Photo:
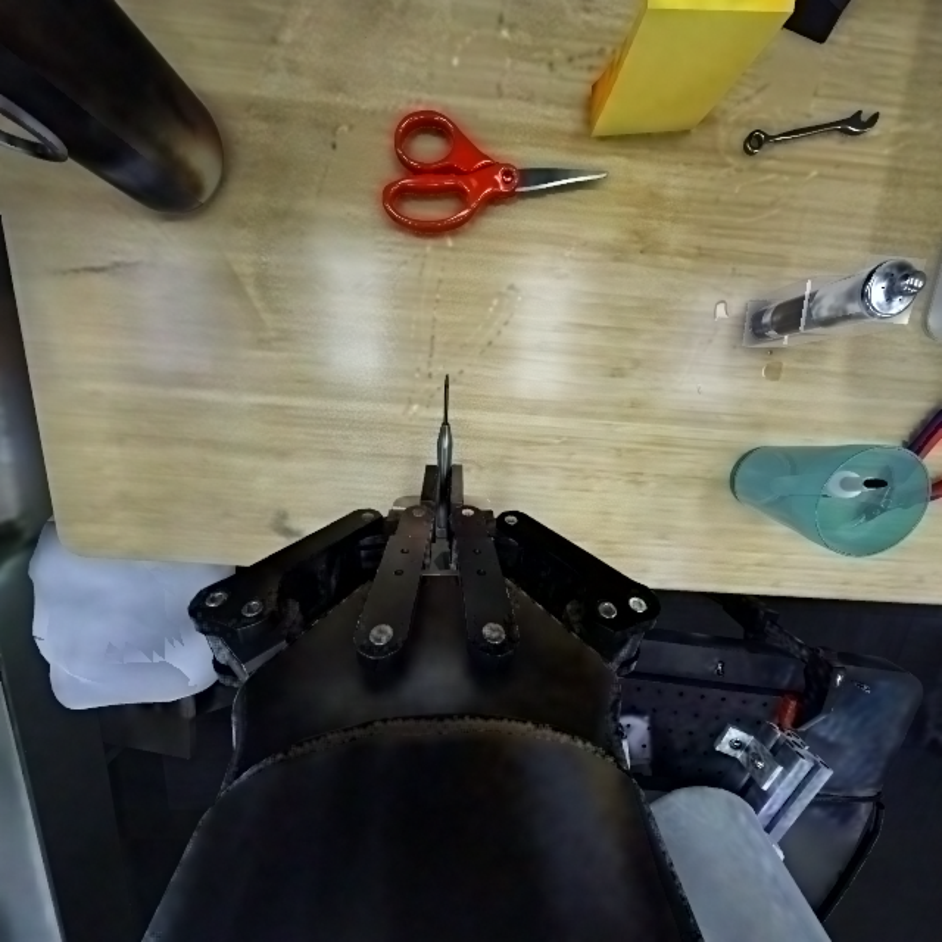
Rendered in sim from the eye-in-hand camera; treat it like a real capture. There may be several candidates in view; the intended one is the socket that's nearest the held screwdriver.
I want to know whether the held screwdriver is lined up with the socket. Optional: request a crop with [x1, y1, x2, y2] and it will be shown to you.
[360, 460, 510, 610]
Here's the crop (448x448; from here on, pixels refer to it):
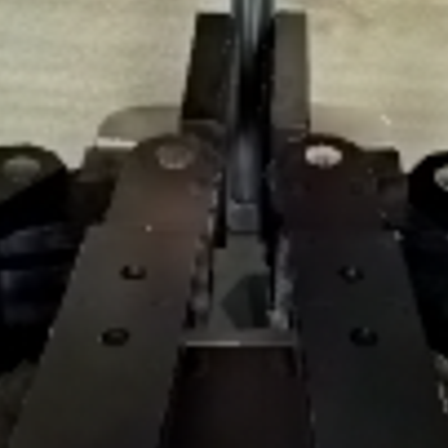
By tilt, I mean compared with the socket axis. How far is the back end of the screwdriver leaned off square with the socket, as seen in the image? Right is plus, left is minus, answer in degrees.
8°
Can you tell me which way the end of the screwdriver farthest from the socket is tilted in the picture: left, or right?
Right
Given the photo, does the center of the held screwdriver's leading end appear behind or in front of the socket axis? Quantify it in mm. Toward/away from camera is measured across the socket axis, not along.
Behind, 6 mm
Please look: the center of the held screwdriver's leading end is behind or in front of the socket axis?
Behind
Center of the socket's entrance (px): (263, 299)
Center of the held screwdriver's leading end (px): (246, 223)
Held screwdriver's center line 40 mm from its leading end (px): (251, 42)
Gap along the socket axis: 15 mm
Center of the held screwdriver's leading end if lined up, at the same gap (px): (254, 242)
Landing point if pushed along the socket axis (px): (255, 280)
